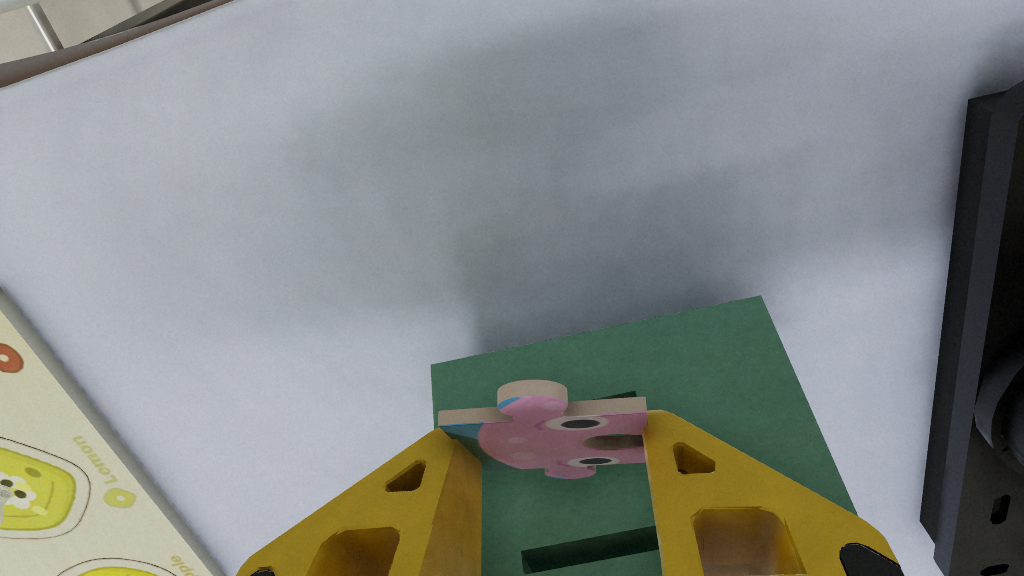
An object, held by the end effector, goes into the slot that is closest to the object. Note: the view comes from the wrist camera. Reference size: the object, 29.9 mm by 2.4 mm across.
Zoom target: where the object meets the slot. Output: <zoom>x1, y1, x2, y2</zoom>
<zoom>370, 86, 860, 576</zoom>
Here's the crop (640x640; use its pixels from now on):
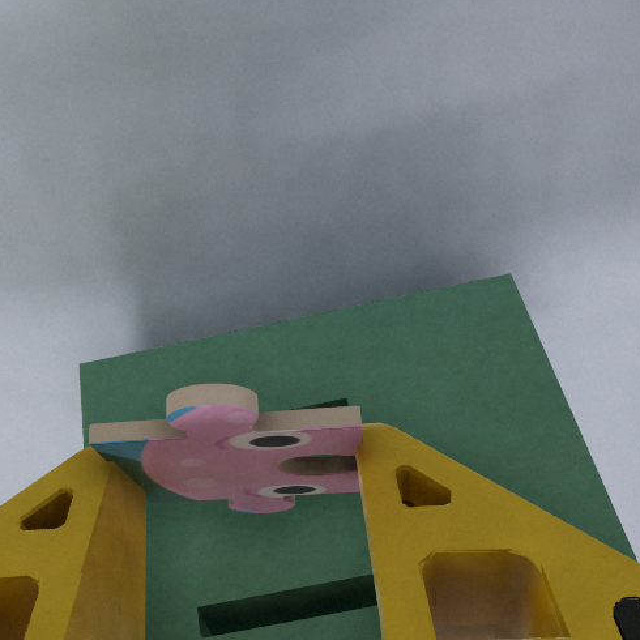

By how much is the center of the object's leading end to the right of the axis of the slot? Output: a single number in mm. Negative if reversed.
-0.4

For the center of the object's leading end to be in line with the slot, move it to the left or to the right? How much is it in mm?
0.4 mm right

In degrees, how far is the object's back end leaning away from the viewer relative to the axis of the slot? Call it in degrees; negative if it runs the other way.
-11

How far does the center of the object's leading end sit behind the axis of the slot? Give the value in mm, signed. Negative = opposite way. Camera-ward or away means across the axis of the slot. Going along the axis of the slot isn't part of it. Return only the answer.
6.5

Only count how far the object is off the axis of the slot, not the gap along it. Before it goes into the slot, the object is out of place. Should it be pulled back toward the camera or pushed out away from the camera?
Pulled back

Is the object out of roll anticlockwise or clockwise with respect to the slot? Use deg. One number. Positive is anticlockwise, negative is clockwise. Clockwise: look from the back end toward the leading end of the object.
-9

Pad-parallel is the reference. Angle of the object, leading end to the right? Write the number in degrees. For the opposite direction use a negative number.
0
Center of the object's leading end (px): (265, 505)
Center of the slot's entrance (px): (297, 604)
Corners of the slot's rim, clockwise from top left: (196, 607), (392, 570), (401, 601), (200, 638)
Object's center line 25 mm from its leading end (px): (241, 461)
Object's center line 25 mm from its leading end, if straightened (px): (240, 422)
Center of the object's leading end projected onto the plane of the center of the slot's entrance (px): (283, 566)
